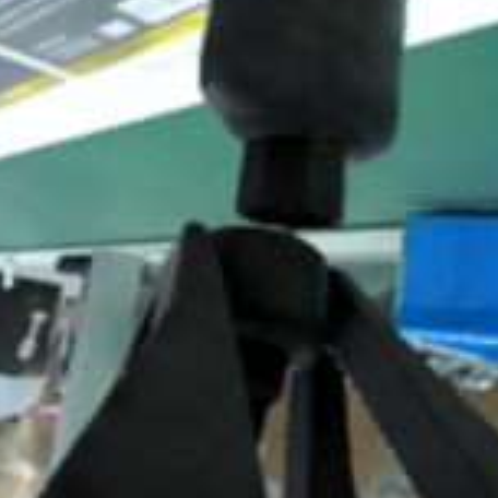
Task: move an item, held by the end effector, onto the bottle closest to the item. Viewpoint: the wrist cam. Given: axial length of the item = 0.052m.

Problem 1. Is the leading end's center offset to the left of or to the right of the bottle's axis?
Left
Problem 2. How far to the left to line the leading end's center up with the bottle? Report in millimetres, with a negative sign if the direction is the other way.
-5.0
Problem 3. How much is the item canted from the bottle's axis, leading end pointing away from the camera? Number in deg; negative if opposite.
+19.9
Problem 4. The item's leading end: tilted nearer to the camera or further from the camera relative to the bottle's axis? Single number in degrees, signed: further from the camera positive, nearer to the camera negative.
+19.9
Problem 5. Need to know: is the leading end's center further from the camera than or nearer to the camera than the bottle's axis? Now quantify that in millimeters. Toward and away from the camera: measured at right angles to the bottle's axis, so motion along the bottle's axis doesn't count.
Unclear from this view: probably between 11.0 mm nearer and 3.0 mm further. I'd look again from closer, or from another side.
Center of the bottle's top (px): [289, 220]
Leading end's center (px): [257, 261]
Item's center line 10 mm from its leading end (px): [250, 312]
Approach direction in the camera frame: [0.13, -0.93, 0.35]
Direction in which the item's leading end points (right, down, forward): [0.10, -0.75, 0.65]
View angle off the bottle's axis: 79.0°
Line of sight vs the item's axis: 62.2°
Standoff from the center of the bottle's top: 8.4 mm
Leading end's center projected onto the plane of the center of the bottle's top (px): [263, 215]
